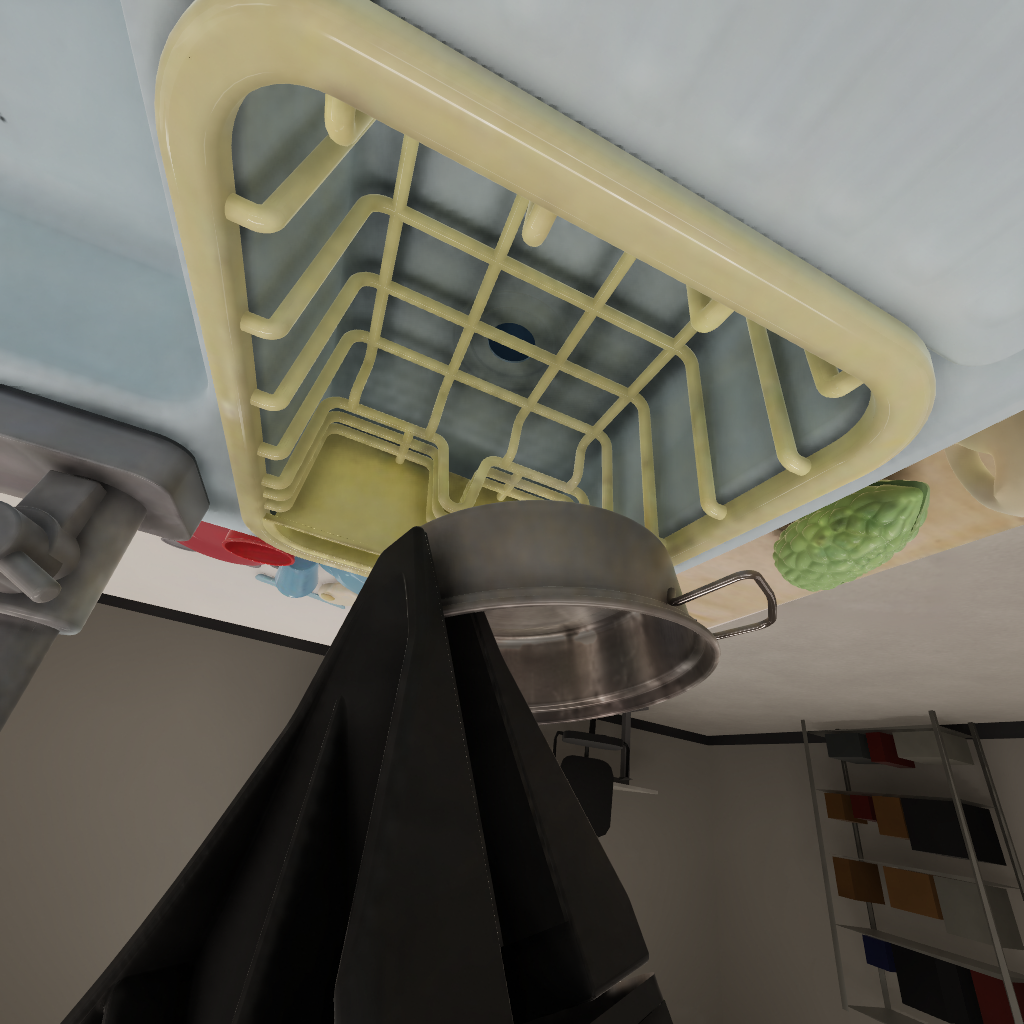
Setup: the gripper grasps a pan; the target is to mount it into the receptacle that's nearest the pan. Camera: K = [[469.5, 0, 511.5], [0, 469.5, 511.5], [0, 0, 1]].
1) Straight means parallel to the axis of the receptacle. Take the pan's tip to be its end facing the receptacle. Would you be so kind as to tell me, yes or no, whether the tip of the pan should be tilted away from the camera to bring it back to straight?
No
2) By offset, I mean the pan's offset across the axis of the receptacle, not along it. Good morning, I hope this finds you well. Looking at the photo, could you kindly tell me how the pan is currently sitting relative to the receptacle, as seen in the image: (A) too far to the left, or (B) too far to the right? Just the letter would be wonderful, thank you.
B
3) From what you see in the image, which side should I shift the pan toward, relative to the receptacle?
The left
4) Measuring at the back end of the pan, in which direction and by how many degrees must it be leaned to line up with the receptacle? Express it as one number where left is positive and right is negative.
+10°
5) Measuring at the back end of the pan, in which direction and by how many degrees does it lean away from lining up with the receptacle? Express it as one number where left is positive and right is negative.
-10°
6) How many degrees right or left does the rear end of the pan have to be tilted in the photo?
10° left.
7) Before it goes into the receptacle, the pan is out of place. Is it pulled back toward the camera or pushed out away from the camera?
Pushed out
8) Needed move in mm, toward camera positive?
16 mm
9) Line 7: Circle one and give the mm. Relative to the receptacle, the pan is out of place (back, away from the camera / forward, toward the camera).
Back, away from the camera, 16 mm
